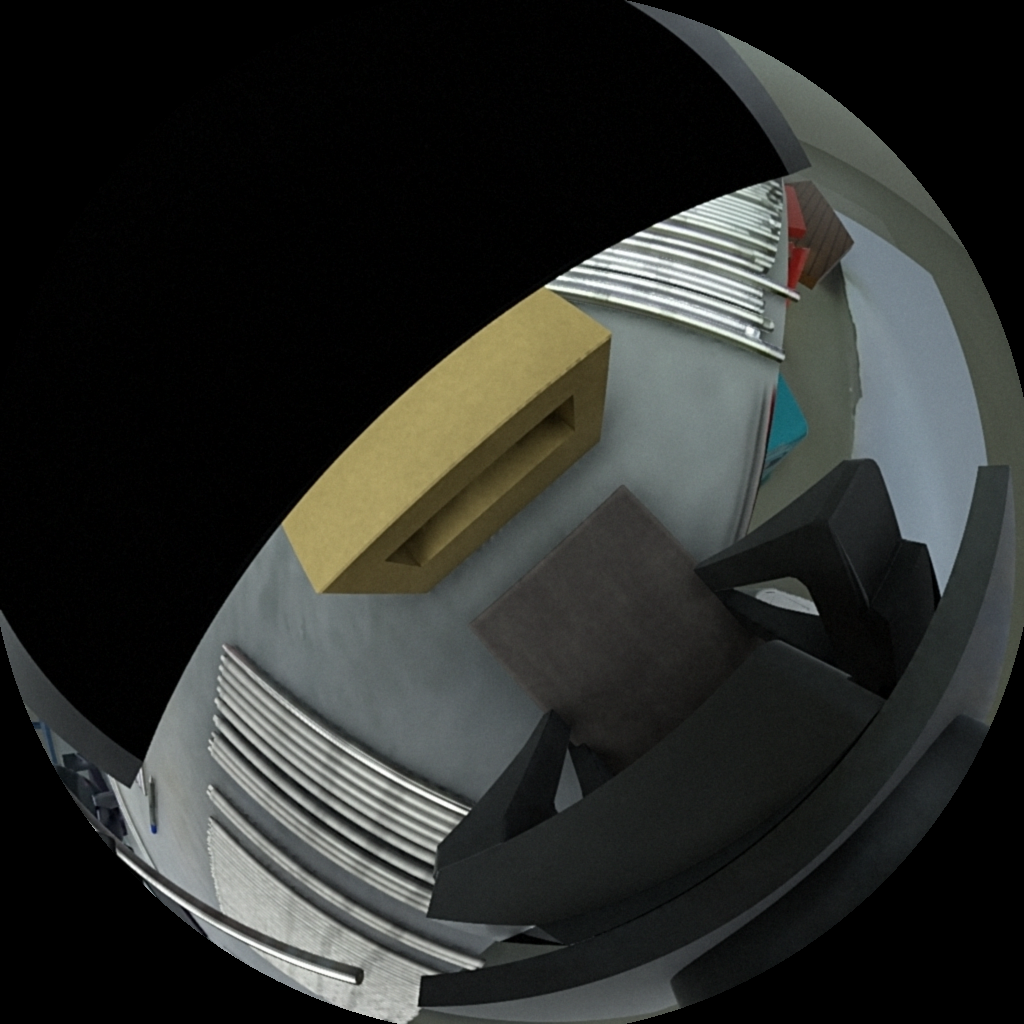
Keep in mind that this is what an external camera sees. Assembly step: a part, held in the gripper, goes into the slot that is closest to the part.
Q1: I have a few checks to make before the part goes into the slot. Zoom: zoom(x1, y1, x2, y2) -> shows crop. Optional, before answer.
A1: zoom(250, 290, 730, 770)
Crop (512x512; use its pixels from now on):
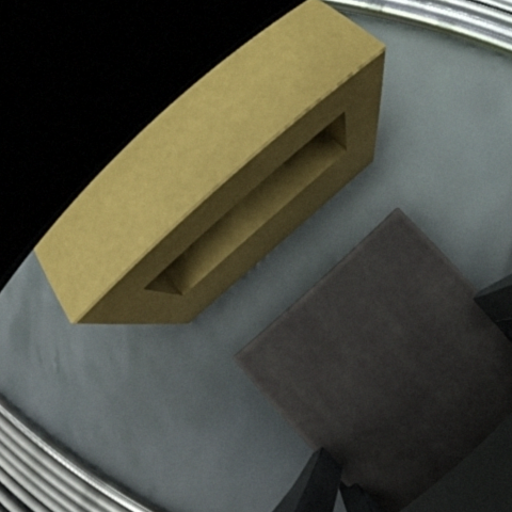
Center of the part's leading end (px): [318, 286]
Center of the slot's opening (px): [254, 212]
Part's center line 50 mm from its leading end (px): [419, 397]
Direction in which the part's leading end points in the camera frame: [-0.65, -0.71, 0.28]
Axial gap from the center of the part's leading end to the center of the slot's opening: 25 mm
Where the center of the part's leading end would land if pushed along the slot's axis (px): [271, 232]
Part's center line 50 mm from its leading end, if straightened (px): [417, 398]

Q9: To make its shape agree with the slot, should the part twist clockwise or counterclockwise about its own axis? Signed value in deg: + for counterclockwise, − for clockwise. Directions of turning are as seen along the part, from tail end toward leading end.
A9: 0

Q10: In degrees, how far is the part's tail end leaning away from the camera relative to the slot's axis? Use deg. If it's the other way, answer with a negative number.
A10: -1

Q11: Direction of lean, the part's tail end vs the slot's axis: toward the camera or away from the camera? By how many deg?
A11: Toward, 1°

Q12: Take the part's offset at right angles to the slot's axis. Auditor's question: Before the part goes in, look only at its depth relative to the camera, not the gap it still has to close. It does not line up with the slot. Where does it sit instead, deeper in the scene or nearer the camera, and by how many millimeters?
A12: Deeper in the scene, 25 mm

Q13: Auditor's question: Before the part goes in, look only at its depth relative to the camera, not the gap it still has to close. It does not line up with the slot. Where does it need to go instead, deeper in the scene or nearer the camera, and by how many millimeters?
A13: Nearer the camera, 25 mm

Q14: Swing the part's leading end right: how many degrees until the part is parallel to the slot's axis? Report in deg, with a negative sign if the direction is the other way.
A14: 1
